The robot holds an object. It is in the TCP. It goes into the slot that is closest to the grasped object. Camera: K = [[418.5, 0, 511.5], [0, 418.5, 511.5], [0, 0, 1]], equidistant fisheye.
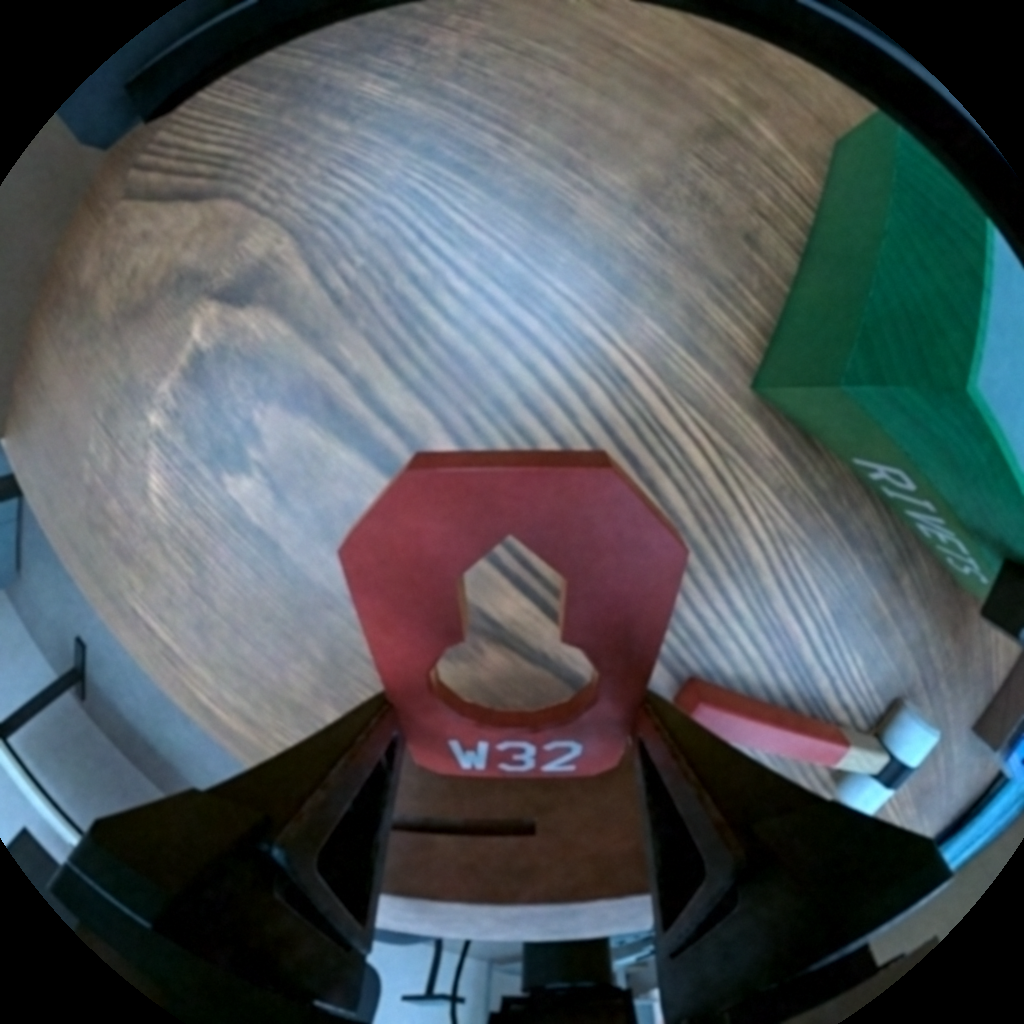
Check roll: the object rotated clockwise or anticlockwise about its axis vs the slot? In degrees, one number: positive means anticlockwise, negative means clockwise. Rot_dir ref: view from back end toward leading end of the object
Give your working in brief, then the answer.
Across its leading end, its midline runs from (436, 763) to (597, 764)
Matched to the slot, that would run from (436, 763) to (597, 765)
So it's rolled about 0°
=> 0

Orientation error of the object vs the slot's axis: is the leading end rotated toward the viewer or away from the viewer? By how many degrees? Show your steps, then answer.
If it were straight, the object would be seen about 41° from end-on
It's seen about 25° from end-on
Its back end leans 41 - 25 = 16° toward the viewer, so its leading end points away from the viewer
=> away, 16 degrees

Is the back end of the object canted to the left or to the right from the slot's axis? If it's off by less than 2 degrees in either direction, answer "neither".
neither

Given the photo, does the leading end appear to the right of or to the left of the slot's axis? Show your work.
Leading end at (516, 766), slot at (452, 826)
Gap along the axis ≈ 32.5 mm
Pushed straight in, it lands at (526, 824)
Its miss has a component of 71.5 px to the right
Scale that way ≈ 2.93 px/mm
Offset = 71.5 / 2.93 = 24.4 mm
=> right

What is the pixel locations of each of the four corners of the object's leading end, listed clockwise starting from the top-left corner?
(437, 753), (596, 754), (598, 775), (434, 773)

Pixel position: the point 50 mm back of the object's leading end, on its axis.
(514, 664)

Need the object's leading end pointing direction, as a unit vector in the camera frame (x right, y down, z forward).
[0.02, 0.86, 0.51]
